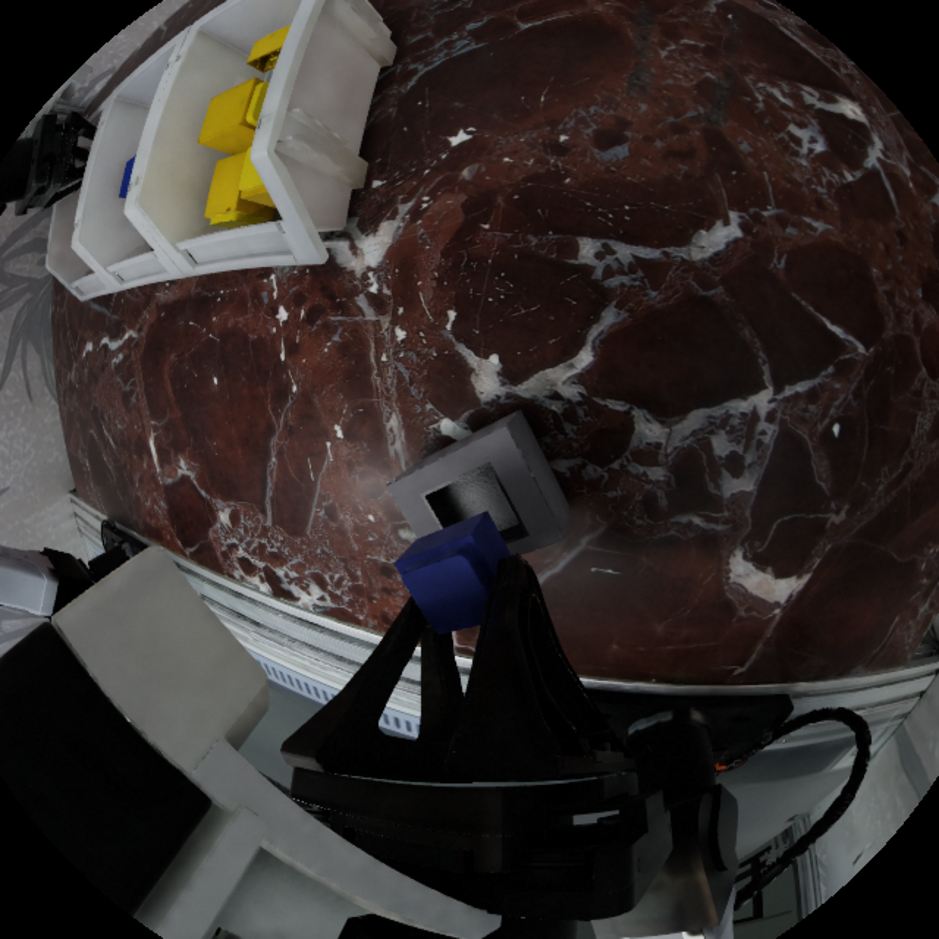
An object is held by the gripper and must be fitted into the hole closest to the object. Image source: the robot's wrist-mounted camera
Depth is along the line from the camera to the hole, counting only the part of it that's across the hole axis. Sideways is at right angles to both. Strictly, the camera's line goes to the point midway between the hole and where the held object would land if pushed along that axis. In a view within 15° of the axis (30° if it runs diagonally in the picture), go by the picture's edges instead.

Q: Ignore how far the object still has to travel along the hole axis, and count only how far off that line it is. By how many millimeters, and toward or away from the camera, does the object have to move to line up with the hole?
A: 2.5 mm toward the camera.
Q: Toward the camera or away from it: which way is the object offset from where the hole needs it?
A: Away
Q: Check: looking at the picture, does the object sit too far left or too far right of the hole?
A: Too far right
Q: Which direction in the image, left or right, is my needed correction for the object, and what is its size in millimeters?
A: Left, 8.4 mm
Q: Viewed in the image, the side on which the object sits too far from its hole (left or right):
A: Right
